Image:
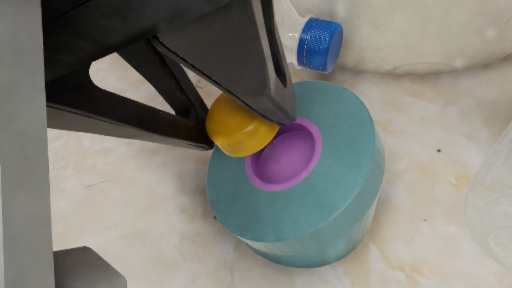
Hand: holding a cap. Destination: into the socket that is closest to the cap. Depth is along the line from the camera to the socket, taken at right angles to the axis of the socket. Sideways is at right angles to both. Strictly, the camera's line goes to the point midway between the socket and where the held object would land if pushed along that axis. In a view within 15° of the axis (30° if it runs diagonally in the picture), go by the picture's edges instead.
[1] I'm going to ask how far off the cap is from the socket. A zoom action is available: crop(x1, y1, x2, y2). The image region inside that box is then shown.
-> crop(180, 50, 340, 210)
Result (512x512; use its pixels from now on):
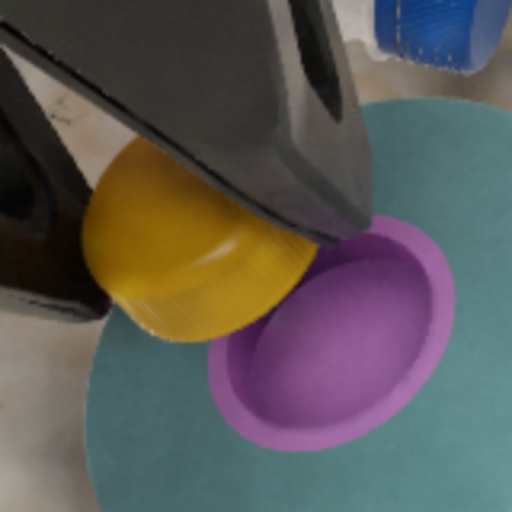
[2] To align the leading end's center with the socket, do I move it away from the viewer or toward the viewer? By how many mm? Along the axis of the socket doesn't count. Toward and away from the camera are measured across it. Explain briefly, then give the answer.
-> Leading end at (222, 239), socket at (325, 327)
Gap along the axis ≈ 20.8 mm
Pushed straight in, it lands at (297, 323)
Its miss has a component of 21.4 px away from the viewer
Scale that way ≈ 5.43 px/mm
Offset = 21.4 / 5.43 = 3.9 mm
Final answer: Toward, 3.9 mm
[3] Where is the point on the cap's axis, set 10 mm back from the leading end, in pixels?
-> (180, 194)
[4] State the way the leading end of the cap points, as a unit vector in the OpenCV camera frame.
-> [0.49, 0.51, 0.71]
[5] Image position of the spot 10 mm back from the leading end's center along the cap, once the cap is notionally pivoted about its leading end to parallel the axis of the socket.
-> (180, 193)
